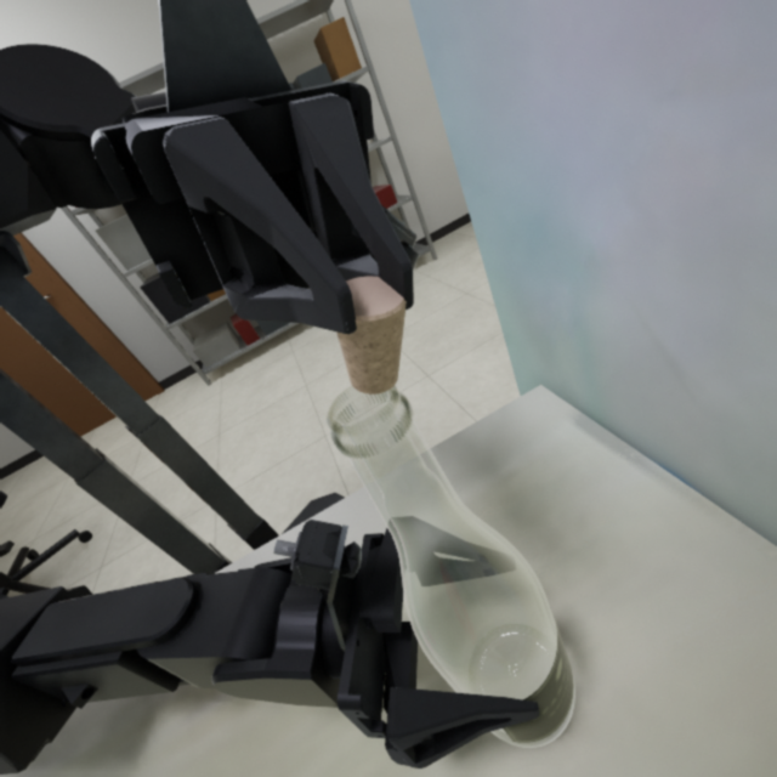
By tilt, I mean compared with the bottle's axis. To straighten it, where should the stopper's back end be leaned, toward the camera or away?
It should be leaned away from the camera.

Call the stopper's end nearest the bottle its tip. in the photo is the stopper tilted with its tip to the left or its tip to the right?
left

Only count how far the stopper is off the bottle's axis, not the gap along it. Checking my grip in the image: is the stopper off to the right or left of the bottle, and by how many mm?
Right, 8 mm

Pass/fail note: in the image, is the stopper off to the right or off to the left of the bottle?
Off to the right
